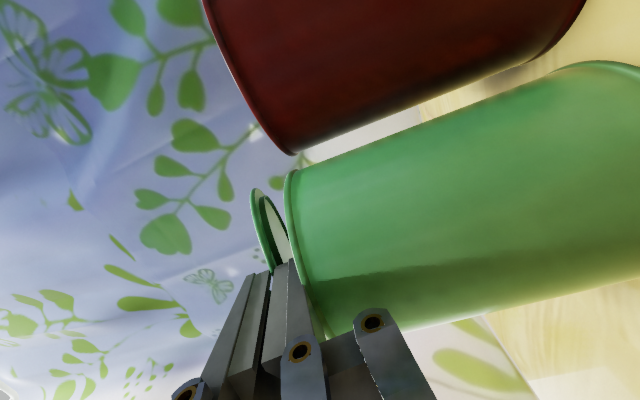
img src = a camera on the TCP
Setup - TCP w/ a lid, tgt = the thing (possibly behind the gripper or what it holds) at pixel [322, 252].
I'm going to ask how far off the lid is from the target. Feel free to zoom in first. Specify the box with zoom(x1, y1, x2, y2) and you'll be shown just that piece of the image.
zoom(100, 50, 450, 400)
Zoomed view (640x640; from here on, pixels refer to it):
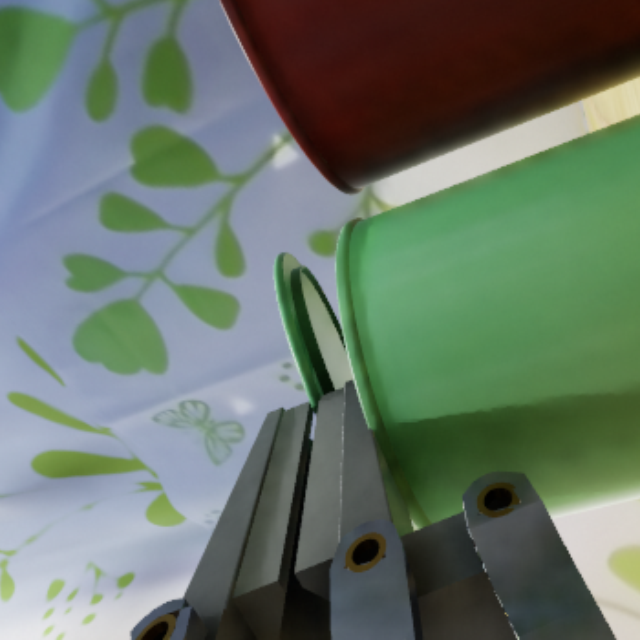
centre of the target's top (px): [407, 369]
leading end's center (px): [343, 361]
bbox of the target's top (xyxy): [335, 220, 460, 550]
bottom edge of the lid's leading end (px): [381, 462]
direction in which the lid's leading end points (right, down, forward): [0.92, -0.38, 0.06]
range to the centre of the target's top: 15.4 cm
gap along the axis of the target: 24.4 mm
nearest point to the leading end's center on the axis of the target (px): [339, 390]
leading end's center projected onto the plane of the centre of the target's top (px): [405, 340]
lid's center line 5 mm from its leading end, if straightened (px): [330, 365]

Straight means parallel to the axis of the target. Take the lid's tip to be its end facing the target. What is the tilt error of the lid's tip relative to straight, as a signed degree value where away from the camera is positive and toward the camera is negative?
+13°

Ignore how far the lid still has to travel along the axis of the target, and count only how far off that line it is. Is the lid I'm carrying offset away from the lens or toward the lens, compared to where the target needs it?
It's offset away from the lens.

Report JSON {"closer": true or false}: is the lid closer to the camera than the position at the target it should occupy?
{"closer": false}
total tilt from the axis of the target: 14 degrees
